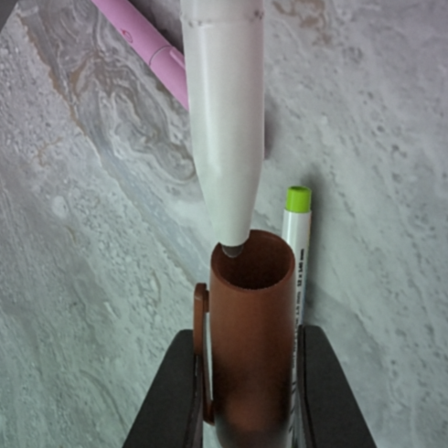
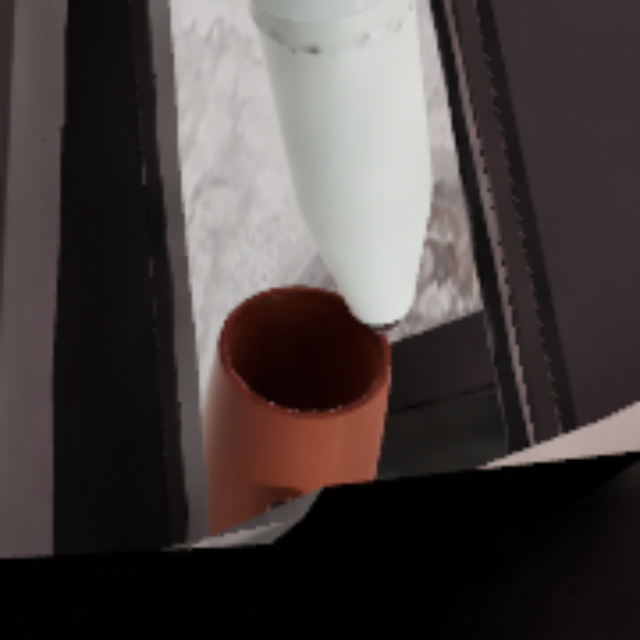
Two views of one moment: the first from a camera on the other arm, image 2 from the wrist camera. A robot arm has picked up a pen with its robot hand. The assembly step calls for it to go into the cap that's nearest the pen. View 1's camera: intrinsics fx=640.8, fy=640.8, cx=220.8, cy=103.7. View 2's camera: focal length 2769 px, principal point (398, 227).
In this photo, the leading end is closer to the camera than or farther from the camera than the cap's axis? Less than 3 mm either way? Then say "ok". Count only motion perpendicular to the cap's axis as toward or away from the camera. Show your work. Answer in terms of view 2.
View 2: leading end at (385, 326), cap at (305, 350)
View 1: leading end at (233, 255), cap at (252, 259)
Let g be the gap along the axis, d the offset away from view 2's camera, and s the offset to the right in view 2
s ≈ 4.4 mm
In view 2 it looks 2.2 mm out along the axis: 0.65 g + 0.76 d - 0.02 s = 2.2
In view 1 it looks 0.4 mm out along the axis: 0.67 g - 0.2 d - 0.71 s = 0.4
Solving: g = 4.9 mm, d = -1.2 mm
Final answer: ok
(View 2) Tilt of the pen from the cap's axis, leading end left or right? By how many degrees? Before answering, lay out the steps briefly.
Leading end at (385, 326)
20 mm back along its center line: (349, 103)
If it were straight, that would be at (436, 87)
The difference has a component of 82.8 px left
At about 18.46 px/mm, that's 82.8 / 18.46 = 4.5 mm
Its back end leans asin(4.5 / 20) = 13° that way, so its leading end points right
Final answer: right, 13°
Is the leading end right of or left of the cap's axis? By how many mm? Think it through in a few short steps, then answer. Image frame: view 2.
Leading end at (385, 326), cap at (305, 350)
Gap along the axis ≈ 4.9 mm
Pushed straight in, it lands at (373, 378)
Its miss has a component of 72.9 px right
Scale that way ≈ 16.4 px/mm
Offset = 72.9 / 16.4 = 4.4 mm
Final answer: right, 4.4 mm
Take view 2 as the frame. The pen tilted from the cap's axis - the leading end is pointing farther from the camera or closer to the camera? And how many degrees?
farther, 6°
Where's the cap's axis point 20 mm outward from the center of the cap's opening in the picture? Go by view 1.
(253, 131)
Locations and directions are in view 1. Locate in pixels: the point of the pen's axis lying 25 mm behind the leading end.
(223, 48)
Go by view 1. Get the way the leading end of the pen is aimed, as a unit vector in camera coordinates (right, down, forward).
[0.05, 0.94, 0.34]
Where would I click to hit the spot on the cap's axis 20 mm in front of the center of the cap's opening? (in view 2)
(348, 120)
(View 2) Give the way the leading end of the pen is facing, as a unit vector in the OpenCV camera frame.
[0.09, 0.63, 0.77]
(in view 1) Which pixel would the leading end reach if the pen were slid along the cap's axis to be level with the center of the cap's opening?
(233, 283)
